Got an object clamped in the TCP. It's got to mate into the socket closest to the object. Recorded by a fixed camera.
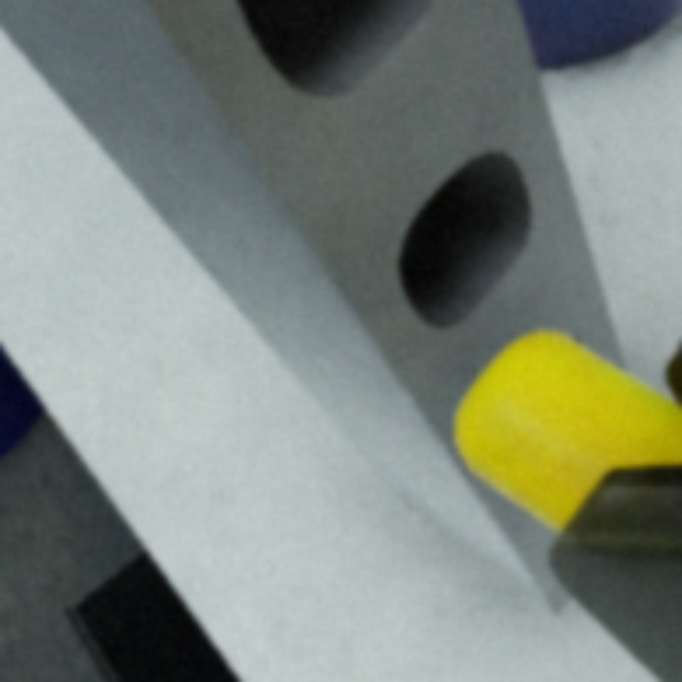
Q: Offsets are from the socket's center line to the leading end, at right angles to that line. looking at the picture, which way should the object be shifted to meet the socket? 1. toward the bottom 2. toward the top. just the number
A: 2
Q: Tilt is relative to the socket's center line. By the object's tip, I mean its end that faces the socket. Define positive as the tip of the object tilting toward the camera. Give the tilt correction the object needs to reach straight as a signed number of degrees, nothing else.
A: -10
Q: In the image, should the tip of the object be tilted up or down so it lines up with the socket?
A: down
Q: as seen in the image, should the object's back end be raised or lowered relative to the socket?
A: it should be raised.
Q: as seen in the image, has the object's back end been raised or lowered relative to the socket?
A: it's been lowered.
